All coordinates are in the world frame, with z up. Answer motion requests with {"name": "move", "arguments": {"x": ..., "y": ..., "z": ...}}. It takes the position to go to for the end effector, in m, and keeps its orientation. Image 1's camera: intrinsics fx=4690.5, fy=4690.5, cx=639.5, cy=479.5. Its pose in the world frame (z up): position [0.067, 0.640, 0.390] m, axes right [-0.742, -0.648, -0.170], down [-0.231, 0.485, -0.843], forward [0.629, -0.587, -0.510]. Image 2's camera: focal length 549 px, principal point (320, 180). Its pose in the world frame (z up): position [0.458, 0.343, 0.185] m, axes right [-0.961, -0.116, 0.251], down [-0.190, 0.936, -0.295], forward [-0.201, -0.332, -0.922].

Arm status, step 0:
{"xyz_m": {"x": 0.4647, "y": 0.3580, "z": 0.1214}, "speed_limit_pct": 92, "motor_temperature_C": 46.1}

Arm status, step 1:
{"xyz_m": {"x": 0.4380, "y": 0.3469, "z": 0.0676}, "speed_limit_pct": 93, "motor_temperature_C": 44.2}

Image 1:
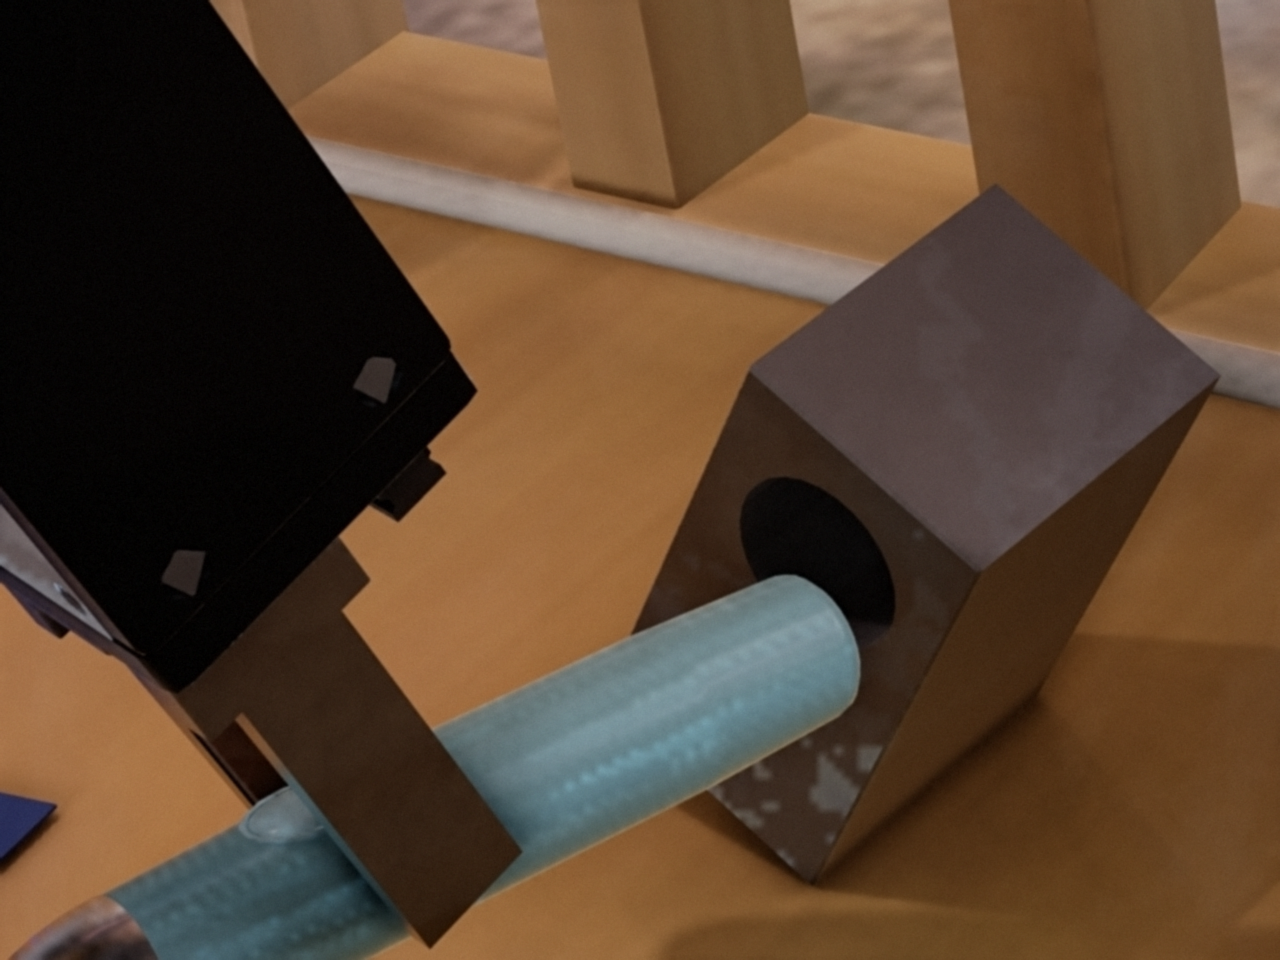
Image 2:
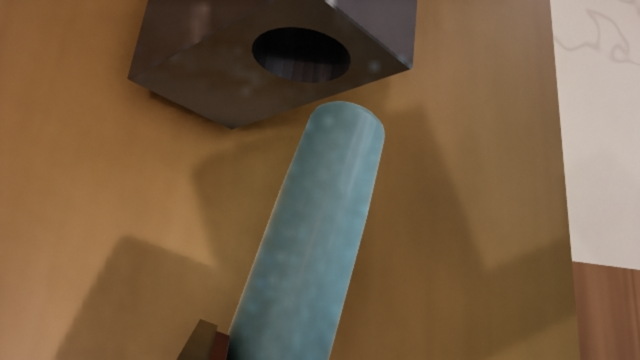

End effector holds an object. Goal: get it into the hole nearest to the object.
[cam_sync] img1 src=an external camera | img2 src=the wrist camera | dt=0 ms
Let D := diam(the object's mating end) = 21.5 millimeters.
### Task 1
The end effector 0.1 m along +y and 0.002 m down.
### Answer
{"name": "move", "arguments": {"x": 0.4380, "y": 0.4469, "z": 0.0656}}
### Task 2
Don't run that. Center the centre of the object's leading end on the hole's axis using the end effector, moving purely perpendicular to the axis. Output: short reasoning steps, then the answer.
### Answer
Now at {"x": 0.4380, "y": 0.3469, "z": 0.0676}
Move by {"x": 0.0145, "y": 0.0000, "z": -0.0023}
x: 0.4380 + 0.0145 = 0.4525
y: 0.3469 + 0.0000 = 0.3469
z: 0.0676 - 0.0023 = 0.0653
So: {"name": "move", "arguments": {"x": 0.4525, "y": 0.3469, "z": 0.0653}}
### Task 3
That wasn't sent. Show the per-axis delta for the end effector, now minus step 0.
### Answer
{"x": -0.0267, "y": -0.0111, "z": -0.0538}
